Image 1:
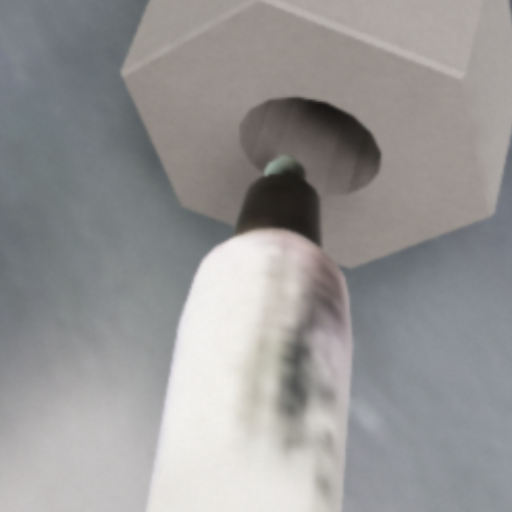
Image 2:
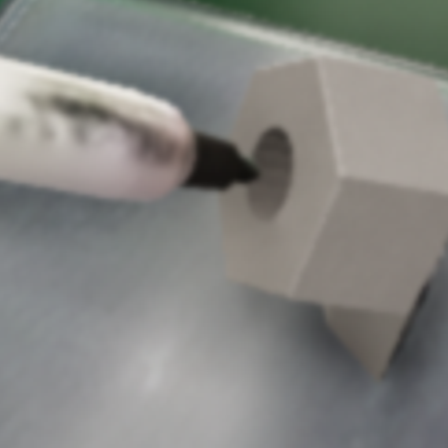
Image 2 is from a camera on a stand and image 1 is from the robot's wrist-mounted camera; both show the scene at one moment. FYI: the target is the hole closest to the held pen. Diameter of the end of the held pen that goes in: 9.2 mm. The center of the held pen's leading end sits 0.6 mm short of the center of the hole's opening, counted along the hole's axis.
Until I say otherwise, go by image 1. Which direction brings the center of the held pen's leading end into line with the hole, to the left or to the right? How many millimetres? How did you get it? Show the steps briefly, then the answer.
Leading end at [287, 162], hole at [309, 148]
Gap along the axis ≈ 0.6 mm
Pushed straight in, it lands at [288, 157]
Its miss has a component of 17.7 px to the left
Scale that way ≈ 9.57 px/mm
Offset = 17.7 / 9.57 = 1.8 mm
Final answer: 1.8 mm right

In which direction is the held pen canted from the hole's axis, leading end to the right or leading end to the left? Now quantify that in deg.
7° left

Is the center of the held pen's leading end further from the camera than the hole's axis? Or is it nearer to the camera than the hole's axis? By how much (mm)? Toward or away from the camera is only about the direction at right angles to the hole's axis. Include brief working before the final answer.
Image 1: leading end at [287, 162], hole at [309, 148]
Image 2: leading end at [256, 172], hole at [268, 173]
Let g be the gap along the axis, d the offset away from image 1's camera, and s the offset to the right in image 1
s ≈ -1.8 mm
In image 1 it looks 2.1 mm out along the axis: 0.78 g + 0.63 d = 2.1
In image 2 it looks 0.1 mm across the axis (down is positive): 0.63 d + 0.78 s = 0.1
Solving: g = 0.8 mm, d = 2.4 mm
Final answer: 2.4 mm further

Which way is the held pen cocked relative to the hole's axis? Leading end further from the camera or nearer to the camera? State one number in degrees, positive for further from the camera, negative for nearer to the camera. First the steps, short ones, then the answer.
Leading end at [287, 162]
30 mm back along its center line: [261, 372]
If it were straight, that would be at [213, 399]
The difference has a component of 31.9 px nearer to the camera
At about 5.29 px/mm, that's 31.9 / 5.29 = 6.0 mm
Its rear end leans asin(6.0 / 30) = 12° that way, so its leading end points further from the camera
Final answer: 12
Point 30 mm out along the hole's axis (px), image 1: [237, 387]
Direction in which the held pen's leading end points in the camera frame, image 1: [0.05, -0.74, 0.67]
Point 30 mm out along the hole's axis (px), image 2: [85, 143]
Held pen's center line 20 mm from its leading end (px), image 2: [152, 150]
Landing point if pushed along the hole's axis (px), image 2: [259, 173]

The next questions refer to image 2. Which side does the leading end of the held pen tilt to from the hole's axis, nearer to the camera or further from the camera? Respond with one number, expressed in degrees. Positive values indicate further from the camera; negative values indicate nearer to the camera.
13

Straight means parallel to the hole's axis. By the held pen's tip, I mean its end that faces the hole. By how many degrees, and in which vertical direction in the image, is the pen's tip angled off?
2° down

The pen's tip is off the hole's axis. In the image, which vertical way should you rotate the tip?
Up

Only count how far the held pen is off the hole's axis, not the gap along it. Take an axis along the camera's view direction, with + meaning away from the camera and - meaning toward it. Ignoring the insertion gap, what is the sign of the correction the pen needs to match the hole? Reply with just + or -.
-
